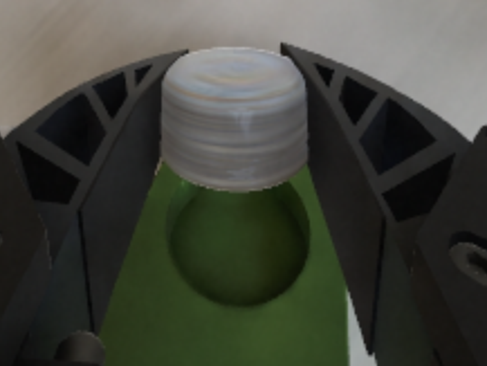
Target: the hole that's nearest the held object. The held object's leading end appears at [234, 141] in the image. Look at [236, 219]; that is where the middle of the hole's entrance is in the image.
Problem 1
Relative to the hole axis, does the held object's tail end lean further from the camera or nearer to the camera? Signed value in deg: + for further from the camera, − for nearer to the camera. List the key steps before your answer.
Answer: Leading end at [234, 141]
20 mm back along its center line: [233, 70]
If it were straight, that would be at [233, 83]
The difference has a component of 15.0 px further from the camera
At about 2.53 px/mm, that's 15.0 / 2.53 = 5.9 mm
Its tail end leans asin(5.9 / 20) = 17° that way, so its leading end points nearer to the camera
Answer: 17
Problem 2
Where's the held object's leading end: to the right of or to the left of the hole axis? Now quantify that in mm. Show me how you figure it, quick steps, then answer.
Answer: Leading end at [234, 141], hole at [236, 219]
Gap along the axis ≈ 33.3 mm
Pushed straight in, it lands at [235, 221]
Its miss has a component of 1.5 px to the left
Scale that way ≈ 3.24 px/mm
Offset = 1.5 / 3.24 = 0.5 mm
Answer: left, 0.5 mm
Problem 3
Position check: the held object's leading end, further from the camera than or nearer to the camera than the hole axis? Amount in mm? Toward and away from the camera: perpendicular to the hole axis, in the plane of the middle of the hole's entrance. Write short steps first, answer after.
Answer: Leading end at [234, 141], hole at [236, 219]
Gap along the axis ≈ 33.3 mm
Pushed straight in, it lands at [235, 221]
Its miss has a component of 1.9 px nearer to the camera
Scale that way ≈ 3.28 px/mm
Offset = 1.9 / 3.28 = 0.6 mm
Answer: nearer, 0.6 mm
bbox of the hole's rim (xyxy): [165, 158, 310, 306]
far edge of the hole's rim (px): [235, 157]
